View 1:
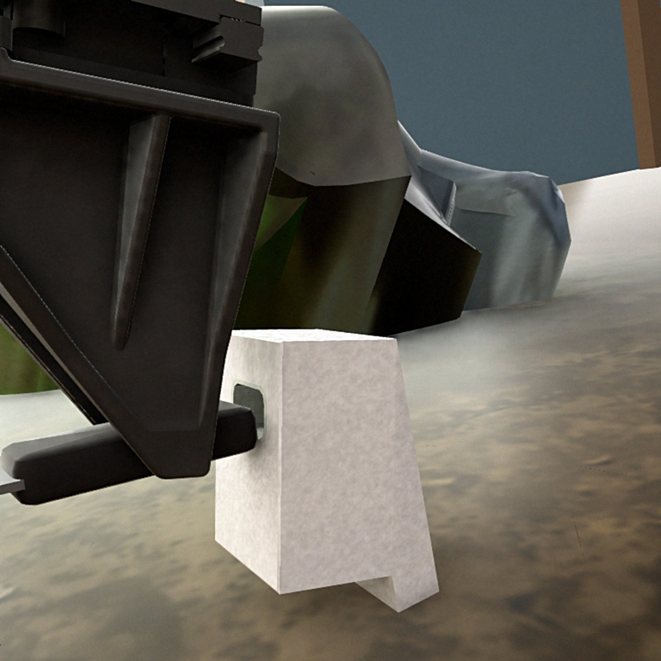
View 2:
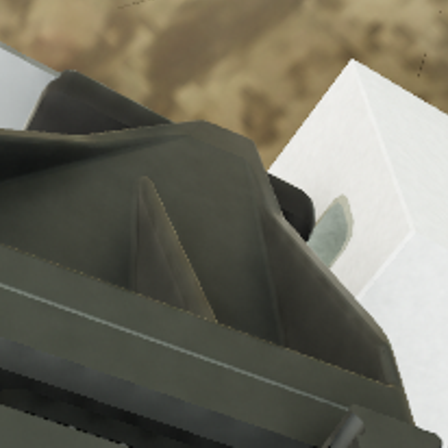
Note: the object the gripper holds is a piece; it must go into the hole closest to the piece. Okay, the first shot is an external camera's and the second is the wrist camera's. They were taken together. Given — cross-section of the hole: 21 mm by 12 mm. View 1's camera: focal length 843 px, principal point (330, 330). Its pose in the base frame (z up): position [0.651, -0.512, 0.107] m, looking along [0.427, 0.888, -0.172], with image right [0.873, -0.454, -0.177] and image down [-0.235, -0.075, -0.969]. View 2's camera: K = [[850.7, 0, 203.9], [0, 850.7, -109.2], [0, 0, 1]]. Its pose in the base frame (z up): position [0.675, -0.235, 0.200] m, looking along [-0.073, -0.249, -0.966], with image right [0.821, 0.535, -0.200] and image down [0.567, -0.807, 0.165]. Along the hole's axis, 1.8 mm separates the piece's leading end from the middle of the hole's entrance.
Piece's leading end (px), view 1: (243, 422)
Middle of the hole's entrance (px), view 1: (247, 410)
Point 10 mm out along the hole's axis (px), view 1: (209, 412)
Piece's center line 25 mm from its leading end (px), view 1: (146, 444)
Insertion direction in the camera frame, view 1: [0.89, -0.01, 0.45]
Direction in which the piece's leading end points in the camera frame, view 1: [0.84, -0.15, 0.53]
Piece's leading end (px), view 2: (297, 250)
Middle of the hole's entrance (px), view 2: (312, 257)
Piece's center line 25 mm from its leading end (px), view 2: (179, 188)
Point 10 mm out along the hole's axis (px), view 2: (267, 232)
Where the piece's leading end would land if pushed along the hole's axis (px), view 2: (305, 254)
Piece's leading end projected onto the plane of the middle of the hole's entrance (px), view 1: (250, 422)
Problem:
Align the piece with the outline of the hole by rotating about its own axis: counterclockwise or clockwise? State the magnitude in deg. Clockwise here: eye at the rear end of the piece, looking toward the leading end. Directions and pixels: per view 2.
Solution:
1 deg counterclockwise
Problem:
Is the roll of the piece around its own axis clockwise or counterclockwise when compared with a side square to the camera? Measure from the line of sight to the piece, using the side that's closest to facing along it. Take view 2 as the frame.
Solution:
Clockwise
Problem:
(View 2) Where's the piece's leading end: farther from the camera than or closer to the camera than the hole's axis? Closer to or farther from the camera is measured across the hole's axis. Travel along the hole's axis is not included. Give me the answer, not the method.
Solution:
Farther
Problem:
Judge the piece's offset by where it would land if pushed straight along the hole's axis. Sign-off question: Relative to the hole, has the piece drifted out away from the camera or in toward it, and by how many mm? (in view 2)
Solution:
Out away from the camera, 3.2 mm
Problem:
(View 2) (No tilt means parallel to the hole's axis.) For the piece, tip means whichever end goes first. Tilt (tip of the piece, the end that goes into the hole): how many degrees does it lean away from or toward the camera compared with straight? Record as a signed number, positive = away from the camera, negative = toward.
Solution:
-9°
